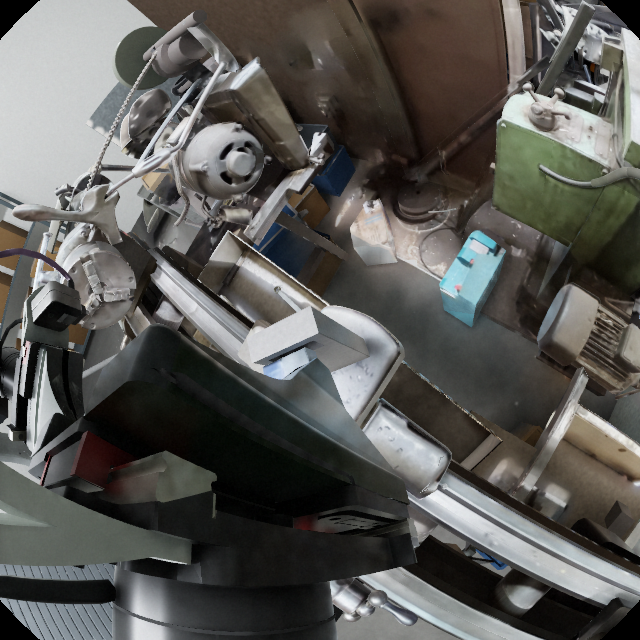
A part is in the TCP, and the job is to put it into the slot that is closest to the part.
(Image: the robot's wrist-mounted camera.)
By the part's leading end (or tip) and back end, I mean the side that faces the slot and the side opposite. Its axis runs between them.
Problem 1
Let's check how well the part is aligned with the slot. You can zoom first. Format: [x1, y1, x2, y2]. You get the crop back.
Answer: [190, 280, 340, 430]
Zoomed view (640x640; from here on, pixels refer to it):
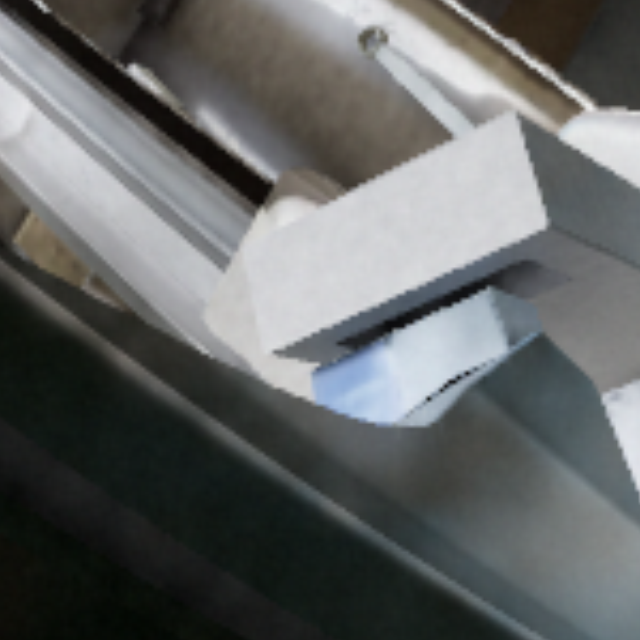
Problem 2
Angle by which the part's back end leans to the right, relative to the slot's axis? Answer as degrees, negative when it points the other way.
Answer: 1
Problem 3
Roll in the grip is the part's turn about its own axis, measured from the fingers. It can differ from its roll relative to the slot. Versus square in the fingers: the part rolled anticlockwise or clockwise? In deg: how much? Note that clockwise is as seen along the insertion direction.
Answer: 0°
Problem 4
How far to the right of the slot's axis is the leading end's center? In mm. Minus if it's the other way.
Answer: -5
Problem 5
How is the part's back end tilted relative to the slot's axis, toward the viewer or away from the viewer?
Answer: toward
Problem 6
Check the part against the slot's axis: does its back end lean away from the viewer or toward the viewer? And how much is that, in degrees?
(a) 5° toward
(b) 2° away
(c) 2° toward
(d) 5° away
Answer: c
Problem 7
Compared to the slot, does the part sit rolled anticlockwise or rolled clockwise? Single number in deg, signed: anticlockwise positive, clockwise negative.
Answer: -2
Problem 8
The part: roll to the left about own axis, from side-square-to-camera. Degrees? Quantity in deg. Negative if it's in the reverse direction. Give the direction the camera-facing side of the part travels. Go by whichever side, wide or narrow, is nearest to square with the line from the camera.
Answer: 27
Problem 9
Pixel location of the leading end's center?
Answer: (421, 338)
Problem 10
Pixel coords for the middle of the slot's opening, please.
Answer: (454, 311)
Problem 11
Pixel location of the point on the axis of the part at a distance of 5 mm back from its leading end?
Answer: (430, 373)
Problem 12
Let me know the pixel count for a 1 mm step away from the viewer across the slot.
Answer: 2.3
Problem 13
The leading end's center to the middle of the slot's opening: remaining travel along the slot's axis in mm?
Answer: 3 mm
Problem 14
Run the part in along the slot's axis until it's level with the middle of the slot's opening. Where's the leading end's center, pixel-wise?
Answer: (416, 318)
